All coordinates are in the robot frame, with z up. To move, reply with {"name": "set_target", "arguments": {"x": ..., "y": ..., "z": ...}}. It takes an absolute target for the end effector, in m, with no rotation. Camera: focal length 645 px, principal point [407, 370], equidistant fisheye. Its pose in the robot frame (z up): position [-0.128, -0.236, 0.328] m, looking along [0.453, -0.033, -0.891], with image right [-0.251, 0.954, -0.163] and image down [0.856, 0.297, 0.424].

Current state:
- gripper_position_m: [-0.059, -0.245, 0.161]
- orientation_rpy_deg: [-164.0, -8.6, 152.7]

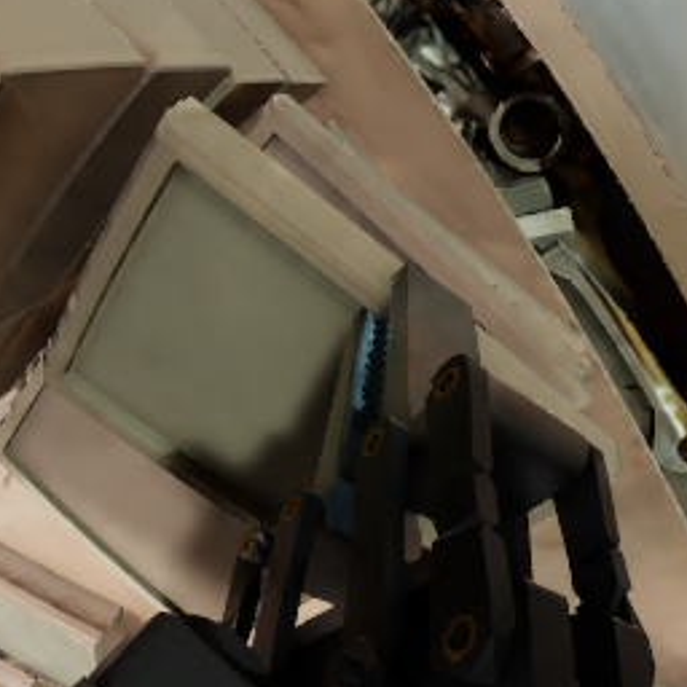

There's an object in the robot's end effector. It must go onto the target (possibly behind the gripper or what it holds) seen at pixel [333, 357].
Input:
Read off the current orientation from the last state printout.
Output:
[-164.0, -8.6, 152.7]

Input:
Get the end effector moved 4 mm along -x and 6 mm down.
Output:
{"name": "set_target", "arguments": {"x": -0.063, "y": -0.245, "z": 0.155}}
